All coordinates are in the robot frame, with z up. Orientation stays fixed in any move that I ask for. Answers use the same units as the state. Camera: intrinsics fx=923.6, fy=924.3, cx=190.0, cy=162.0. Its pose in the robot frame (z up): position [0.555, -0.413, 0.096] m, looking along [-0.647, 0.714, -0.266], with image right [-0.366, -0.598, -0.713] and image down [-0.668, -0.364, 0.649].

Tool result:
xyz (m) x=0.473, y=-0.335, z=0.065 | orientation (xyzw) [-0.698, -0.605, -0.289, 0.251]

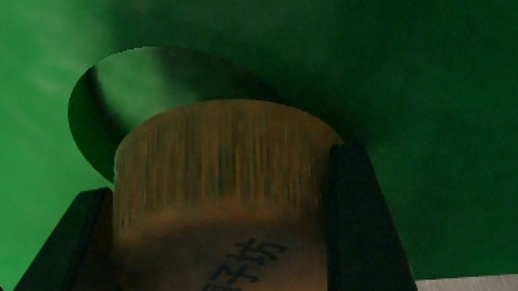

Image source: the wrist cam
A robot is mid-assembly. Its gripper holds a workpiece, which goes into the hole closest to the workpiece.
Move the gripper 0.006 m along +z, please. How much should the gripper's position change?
x=0.000, y=0.000, z=0.006
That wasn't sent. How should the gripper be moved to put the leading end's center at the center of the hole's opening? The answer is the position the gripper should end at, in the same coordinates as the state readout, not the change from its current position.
x=0.474, y=-0.326, z=0.066
